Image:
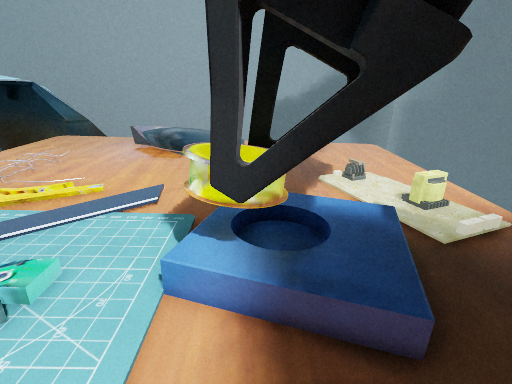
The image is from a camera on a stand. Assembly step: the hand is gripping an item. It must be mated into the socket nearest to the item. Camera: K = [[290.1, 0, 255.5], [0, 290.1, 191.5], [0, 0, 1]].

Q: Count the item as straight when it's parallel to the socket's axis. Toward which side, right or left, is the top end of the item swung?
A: right

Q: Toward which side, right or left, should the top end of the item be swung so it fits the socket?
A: left

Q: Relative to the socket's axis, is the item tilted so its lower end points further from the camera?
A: no

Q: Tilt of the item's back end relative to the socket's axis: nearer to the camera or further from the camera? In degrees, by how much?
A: further, 2°

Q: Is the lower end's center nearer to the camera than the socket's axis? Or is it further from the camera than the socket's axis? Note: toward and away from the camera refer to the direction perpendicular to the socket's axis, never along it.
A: nearer

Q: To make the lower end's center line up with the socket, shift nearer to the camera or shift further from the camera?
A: further

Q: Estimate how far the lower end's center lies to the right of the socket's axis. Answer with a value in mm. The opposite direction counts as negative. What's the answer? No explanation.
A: -22.0

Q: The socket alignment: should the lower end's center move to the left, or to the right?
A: right

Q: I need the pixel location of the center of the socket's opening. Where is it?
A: (280, 224)

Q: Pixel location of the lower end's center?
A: (236, 188)

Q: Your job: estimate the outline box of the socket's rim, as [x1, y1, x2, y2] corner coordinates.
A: [230, 204, 330, 250]

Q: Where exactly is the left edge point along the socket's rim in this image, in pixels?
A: (230, 222)

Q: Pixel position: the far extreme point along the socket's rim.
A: (278, 204)

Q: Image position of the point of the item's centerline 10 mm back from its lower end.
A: (238, 167)

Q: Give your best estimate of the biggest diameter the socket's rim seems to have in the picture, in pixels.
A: 100 px

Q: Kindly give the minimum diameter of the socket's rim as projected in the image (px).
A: 45 px

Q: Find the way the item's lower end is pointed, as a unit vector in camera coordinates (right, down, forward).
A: [-0.11, 0.94, 0.32]

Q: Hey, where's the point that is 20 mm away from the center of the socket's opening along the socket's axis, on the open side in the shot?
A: (282, 187)

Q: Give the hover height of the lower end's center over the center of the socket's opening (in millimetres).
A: 21.1 mm

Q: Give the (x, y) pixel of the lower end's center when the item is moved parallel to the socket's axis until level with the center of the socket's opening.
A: (236, 228)

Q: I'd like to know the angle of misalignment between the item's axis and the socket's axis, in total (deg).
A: 5°
